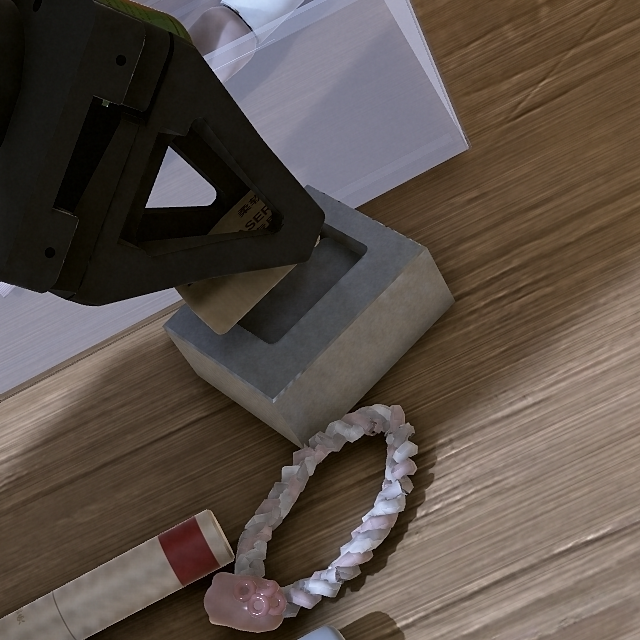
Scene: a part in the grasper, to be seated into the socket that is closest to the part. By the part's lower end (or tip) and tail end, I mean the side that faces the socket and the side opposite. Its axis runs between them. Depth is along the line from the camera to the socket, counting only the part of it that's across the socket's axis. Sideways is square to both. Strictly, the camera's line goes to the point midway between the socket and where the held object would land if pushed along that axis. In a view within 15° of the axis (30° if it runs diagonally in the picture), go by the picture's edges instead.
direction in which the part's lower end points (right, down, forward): [0.58, 0.58, 0.58]
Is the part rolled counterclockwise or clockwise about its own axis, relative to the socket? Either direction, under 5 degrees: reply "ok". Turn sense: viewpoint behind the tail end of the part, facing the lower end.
clockwise
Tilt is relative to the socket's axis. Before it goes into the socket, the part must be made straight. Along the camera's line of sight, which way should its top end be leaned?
Toward the camera
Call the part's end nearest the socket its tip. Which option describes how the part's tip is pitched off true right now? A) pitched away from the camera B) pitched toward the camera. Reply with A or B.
B
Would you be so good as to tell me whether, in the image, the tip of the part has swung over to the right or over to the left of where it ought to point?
It has swung 11° over to the right.
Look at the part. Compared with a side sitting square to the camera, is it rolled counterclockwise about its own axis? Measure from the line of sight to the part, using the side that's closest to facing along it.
no
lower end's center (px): [257, 271]
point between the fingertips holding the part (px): [289, 227]
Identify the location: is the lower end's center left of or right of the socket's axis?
left
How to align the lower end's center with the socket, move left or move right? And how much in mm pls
right, 7.4 mm
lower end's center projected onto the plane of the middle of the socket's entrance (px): [274, 298]
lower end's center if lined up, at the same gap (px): [276, 252]
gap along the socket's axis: 12.0 mm
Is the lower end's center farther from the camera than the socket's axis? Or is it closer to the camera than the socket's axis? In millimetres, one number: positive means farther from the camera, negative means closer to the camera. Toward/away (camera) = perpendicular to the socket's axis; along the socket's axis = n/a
-2.5
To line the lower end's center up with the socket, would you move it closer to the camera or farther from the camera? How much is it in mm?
farther, 2.5 mm
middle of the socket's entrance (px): [293, 279]
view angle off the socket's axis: 48 degrees
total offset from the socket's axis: 7.8 mm
